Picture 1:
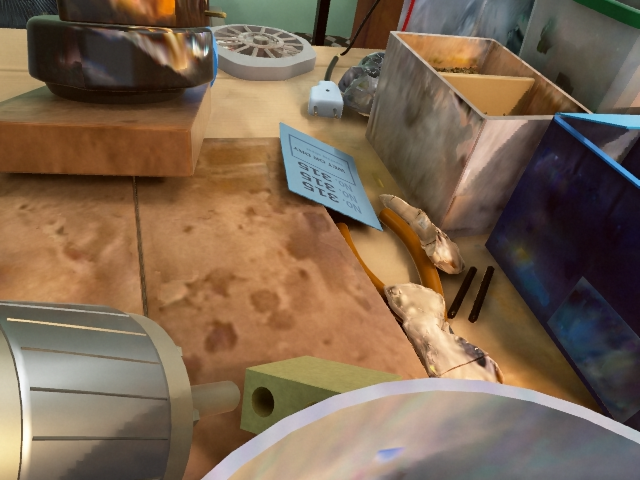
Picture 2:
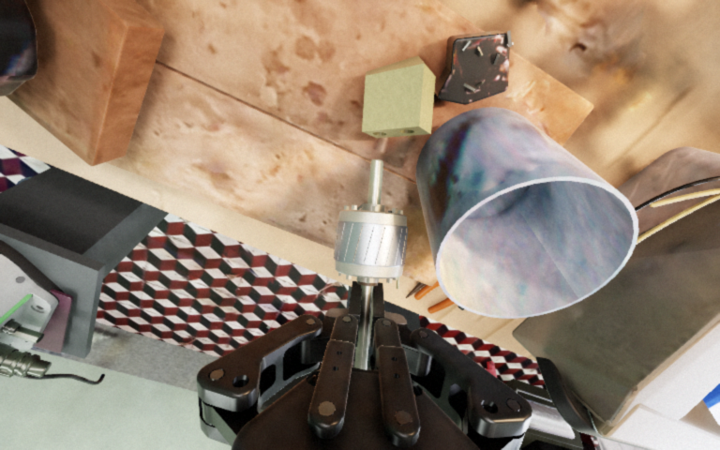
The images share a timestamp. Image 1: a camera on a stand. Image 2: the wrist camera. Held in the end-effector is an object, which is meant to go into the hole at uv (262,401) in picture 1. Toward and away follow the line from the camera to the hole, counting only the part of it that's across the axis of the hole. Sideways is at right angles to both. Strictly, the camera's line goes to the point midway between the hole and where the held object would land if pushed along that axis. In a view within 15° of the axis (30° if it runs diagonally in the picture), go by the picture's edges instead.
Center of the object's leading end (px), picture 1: (230, 395)
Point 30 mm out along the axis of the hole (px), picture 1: (186, 426)
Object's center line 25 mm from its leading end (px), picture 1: (155, 409)
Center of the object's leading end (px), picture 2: (377, 160)
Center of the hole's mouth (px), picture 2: (379, 133)
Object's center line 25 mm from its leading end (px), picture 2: (374, 200)
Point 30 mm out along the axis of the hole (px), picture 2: (376, 180)
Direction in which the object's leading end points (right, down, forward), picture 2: [0.08, -1.00, 0.01]
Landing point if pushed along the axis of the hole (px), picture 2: (379, 131)
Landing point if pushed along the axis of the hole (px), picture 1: (272, 384)
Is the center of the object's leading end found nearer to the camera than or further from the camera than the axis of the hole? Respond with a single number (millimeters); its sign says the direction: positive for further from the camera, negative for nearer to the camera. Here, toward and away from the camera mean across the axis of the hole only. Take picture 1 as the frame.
-6
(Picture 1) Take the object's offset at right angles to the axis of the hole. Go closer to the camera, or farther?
Farther.
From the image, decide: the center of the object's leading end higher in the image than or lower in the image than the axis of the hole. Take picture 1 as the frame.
Higher
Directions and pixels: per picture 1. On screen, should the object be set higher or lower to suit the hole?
lower
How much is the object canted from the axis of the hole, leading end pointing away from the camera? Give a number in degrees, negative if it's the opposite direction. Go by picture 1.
+3
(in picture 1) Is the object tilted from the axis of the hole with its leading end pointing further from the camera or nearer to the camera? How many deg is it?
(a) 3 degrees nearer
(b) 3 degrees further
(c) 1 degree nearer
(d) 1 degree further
b
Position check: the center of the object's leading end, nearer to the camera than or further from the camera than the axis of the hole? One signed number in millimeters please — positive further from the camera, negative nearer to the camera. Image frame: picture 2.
-7
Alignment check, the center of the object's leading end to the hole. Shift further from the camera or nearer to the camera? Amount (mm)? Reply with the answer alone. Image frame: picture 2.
7 mm further
